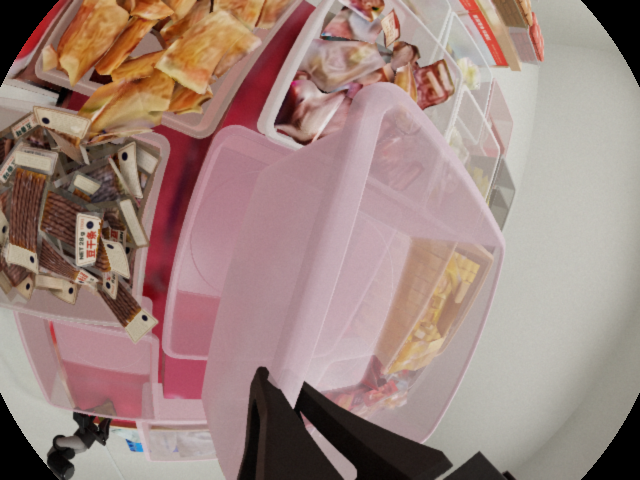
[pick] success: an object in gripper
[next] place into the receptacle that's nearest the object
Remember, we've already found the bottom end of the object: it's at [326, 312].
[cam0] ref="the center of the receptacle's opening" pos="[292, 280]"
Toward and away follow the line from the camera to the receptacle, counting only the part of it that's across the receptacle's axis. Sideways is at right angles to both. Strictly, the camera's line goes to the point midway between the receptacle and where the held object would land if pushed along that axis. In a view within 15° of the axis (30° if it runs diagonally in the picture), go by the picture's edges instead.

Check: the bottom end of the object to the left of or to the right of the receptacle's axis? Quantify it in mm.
right, 5.1 mm
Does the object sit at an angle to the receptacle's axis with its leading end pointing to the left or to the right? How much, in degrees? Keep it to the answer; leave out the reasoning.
left, 10°
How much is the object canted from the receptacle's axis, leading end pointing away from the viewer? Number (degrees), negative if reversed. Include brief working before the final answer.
Leading end at [326, 312]
50 mm back along its center line: [355, 330]
If it were straight, that would be at [351, 338]
The difference has a component of 2.8 px toward the viewer
At about 0.48 px/mm, that's 2.8 / 0.48 = 5.8 mm
Its back end leans asin(5.8 / 50) = 7° that way, so its leading end points away from the viewer
Answer: 7
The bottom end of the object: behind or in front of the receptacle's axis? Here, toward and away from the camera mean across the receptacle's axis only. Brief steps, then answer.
Leading end at [326, 312], receptacle at [292, 280]
Gap along the axis ≈ 61.7 mm
Pushed straight in, it lands at [302, 286]
Its miss has a component of 11.1 px away from the viewer
Scale that way ≈ 0.56 px/mm
Offset = 11.1 / 0.56 = 19.8 mm
Answer: behind
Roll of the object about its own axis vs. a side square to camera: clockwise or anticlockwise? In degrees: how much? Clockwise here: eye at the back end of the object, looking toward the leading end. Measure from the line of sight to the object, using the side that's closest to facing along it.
anticlockwise, 20°
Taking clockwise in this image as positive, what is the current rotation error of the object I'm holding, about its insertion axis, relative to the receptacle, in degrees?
+2°
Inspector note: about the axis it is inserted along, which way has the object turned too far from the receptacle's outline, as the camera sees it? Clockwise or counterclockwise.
clockwise
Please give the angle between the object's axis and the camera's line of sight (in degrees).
45°
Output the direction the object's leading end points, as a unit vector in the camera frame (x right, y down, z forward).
[-0.58, -0.16, 0.80]
